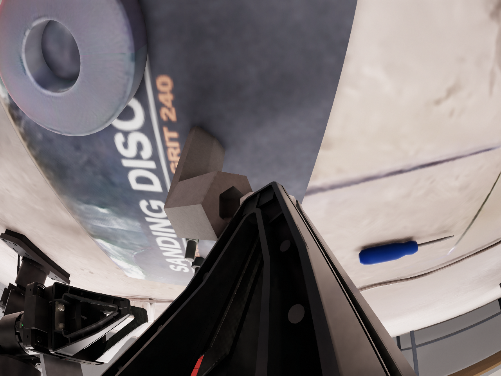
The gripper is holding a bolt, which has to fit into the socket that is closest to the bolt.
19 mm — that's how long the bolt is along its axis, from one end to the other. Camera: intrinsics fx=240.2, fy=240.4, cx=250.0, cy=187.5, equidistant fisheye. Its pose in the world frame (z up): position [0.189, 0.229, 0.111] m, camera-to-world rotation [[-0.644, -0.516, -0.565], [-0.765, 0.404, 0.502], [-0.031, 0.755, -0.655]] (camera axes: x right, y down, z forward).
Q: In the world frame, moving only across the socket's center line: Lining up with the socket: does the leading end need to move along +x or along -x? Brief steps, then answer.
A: Move toward the bottom of the picture ≈ -0.6 mm, along [-0.54, 0.29, 0.79]
Move to the far side ≈ -6.6 mm, along [-0.84, -0.18, -0.50]
x: -0.6 × -0.54 + -6.6 × -0.84 = 5.9 mm
So: +x
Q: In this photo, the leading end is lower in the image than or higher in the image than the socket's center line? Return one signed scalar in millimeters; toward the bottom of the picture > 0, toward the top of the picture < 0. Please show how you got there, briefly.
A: Leading end at (247, 206), socket at (233, 206)
Gap along the axis ≈ 0.3 mm
Pushed straight in, it lands at (247, 206)
Its miss has a component of 1.6 px toward the bottom of the picture
Scale that way ≈ 2.9 px/mm
Offset = 1.6 / 2.9 = 0.6 mm
So: 0.6
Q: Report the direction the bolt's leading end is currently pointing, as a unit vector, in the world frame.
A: [0.00, 0.93, -0.37]
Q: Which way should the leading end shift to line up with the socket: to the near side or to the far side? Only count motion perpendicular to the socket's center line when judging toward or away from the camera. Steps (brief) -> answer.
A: Leading end at (247, 206), socket at (233, 206)
Gap along the axis ≈ 0.3 mm
Pushed straight in, it lands at (247, 206)
Its miss has a component of 14.0 px to the far side
Scale that way ≈ 2.12 px/mm
Offset = 14.0 / 2.12 = 6.6 mm
So: near side
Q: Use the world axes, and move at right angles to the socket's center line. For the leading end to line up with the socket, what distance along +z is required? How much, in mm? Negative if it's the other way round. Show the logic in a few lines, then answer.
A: Move toward the bottom of the picture ≈ -0.6 mm, along [-0.54, 0.29, 0.79]
Move to the far side ≈ -6.6 mm, along [-0.84, -0.18, -0.50]
z: -0.6 × 0.79 + -6.6 × -0.5 = 2.8 mm
So: 2.8
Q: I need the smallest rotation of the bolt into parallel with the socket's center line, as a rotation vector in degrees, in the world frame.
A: [2, 0, 0]
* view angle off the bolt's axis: 44°
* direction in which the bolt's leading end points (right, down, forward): [-0.70, 0.10, 0.71]
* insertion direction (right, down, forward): [-0.71, 0.12, 0.70]
